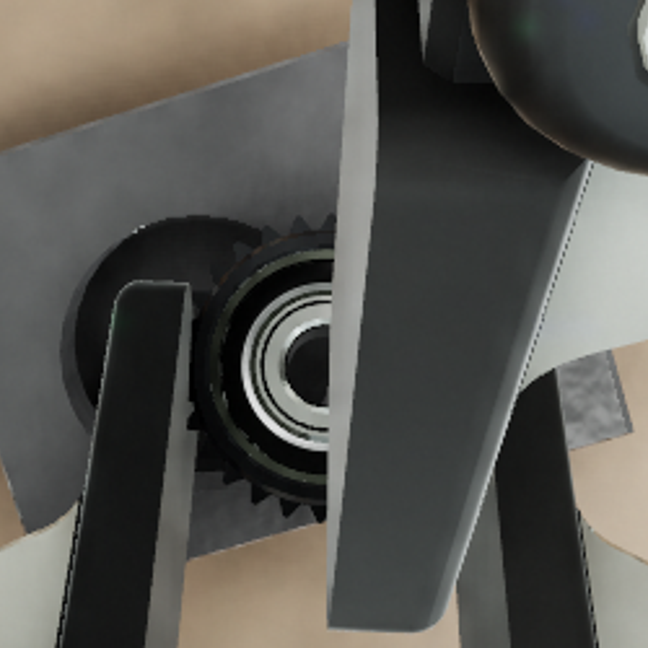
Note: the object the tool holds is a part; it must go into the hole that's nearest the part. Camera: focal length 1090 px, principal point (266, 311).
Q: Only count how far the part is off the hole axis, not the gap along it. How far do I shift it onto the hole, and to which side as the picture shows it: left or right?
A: 13 mm to the left
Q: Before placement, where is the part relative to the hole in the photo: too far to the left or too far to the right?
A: It's too far to the right.
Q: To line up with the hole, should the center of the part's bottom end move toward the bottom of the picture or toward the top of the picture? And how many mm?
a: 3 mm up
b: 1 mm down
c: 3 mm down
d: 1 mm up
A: d
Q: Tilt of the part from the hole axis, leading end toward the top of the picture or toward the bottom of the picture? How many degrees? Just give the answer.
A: down, 14.2°
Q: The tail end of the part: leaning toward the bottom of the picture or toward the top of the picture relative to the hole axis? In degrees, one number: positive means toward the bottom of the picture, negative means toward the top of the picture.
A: -14.2
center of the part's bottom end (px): (323, 373)
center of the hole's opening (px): (198, 355)
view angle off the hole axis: 11.2°
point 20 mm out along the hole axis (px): (178, 394)
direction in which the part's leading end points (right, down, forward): [0.03, 0.12, 0.99]
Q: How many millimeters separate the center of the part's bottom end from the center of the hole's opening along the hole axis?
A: Can't tell exactly when looking along the axis: about 0 to 9 mm. A look from the side would help.
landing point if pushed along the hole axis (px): (322, 364)
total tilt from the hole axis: 14.2°
